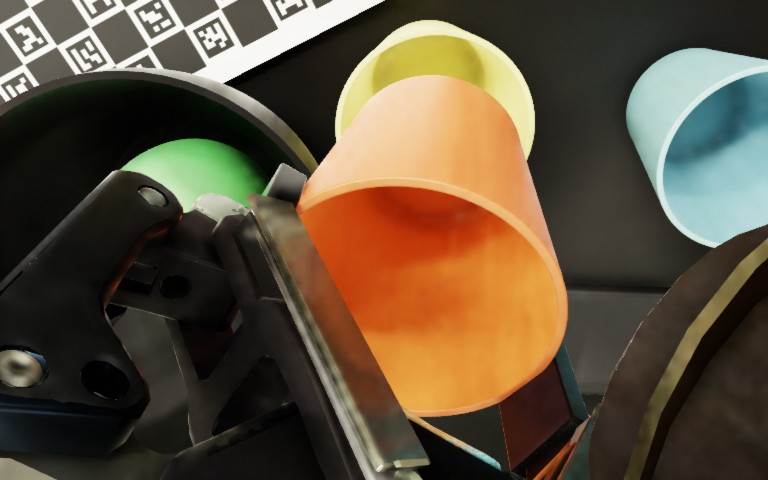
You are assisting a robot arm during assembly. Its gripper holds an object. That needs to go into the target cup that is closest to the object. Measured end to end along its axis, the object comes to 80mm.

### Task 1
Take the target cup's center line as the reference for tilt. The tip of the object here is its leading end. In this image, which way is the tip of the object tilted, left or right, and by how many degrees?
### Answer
Right, 9 degrees
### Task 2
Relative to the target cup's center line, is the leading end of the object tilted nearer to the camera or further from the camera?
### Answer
nearer
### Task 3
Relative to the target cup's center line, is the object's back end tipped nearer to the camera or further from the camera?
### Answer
further
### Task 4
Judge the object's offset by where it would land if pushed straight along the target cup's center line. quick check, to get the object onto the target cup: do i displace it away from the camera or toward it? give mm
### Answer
away from the camera, 4.8 mm
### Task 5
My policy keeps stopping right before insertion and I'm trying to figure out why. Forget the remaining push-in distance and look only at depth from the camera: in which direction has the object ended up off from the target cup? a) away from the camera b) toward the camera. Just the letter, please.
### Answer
b
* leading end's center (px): [434, 153]
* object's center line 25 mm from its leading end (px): [427, 193]
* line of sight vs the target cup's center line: 18 degrees
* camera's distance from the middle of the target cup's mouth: 27.8 cm
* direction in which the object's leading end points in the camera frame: [0.14, -0.59, 0.80]
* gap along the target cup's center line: 38.9 mm
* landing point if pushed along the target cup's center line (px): [429, 119]
